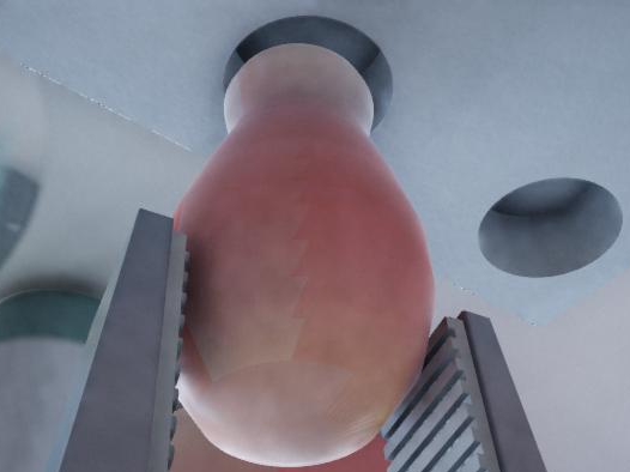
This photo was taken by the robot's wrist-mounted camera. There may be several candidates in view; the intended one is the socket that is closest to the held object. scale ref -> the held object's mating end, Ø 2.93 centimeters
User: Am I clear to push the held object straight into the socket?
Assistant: Not yet. Shift the held object 1.8 mm right. Then guide it straight in.

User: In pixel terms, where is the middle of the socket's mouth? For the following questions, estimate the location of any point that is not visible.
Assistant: (308, 89)

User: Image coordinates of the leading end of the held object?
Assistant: (299, 103)

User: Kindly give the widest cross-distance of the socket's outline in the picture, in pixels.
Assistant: 170 px

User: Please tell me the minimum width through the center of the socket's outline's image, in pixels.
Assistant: 137 px

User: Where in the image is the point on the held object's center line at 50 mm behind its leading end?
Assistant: (295, 302)

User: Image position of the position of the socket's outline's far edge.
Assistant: (308, 154)

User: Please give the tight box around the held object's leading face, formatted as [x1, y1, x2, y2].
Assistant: [227, 41, 370, 158]

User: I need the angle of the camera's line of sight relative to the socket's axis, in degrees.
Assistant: 37°

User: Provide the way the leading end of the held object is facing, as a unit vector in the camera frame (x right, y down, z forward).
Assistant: [-0.02, -0.74, 0.67]

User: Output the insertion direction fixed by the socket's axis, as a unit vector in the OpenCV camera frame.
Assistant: [-0.03, -0.76, 0.65]

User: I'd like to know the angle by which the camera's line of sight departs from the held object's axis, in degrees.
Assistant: 36°

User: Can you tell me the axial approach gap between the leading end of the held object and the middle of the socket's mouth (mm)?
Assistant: 4.2 mm

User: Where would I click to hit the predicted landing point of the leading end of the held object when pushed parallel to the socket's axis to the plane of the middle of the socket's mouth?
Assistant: (299, 89)
